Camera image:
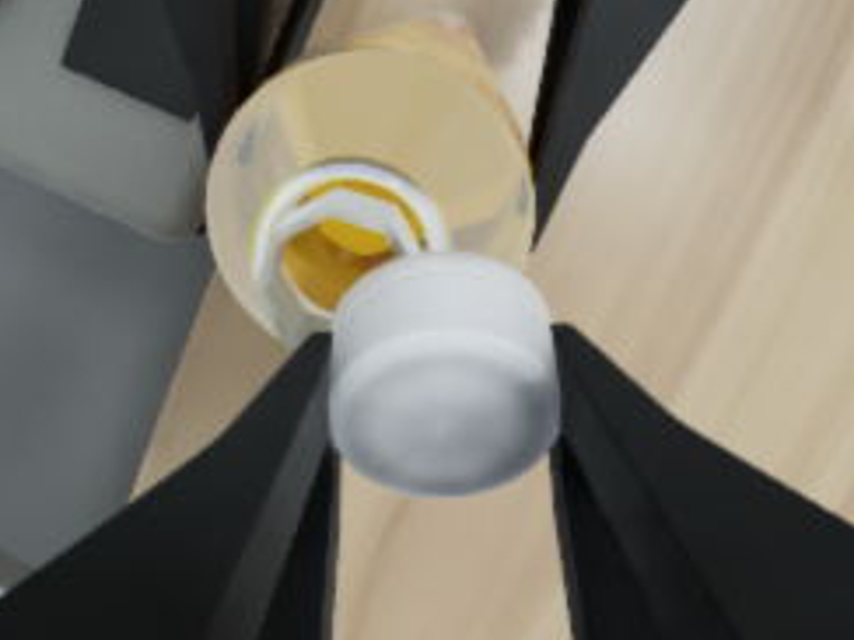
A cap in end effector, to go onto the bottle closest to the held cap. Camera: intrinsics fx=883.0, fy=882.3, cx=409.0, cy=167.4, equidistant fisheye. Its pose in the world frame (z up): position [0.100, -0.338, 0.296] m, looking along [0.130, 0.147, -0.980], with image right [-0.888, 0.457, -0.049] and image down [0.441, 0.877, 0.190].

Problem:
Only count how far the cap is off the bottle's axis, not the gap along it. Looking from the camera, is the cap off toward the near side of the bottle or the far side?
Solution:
Far side
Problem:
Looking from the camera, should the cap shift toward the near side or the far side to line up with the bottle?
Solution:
Near side
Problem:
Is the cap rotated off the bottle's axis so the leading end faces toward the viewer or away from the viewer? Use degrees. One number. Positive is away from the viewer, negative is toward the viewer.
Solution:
-17
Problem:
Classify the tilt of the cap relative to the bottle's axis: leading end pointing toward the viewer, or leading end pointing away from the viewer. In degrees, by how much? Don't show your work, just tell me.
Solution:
17° toward
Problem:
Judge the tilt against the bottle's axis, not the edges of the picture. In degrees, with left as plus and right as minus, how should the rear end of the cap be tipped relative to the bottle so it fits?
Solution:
+6°
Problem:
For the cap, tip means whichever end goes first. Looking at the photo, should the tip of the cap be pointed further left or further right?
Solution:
It should be pointed further right.
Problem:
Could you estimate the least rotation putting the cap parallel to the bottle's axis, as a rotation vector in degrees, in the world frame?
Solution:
[17, -6, 0]
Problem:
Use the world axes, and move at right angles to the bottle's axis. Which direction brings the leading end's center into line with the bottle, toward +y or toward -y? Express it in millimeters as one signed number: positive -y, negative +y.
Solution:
11.2
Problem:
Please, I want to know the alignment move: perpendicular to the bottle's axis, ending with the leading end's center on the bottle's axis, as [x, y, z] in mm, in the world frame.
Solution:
[10.9, -11.2, 0.0]
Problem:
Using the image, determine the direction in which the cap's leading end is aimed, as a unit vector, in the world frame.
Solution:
[-0.10, -0.29, -0.95]
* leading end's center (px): (441, 343)
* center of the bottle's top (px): (337, 289)
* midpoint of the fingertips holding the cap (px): (441, 364)
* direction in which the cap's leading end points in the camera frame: [0.00, -0.48, 0.88]
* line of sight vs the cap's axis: 40°
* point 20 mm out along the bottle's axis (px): (316, 342)
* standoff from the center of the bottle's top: 7.2 mm
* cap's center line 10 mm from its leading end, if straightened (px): (440, 374)
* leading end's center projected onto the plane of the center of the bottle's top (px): (442, 324)
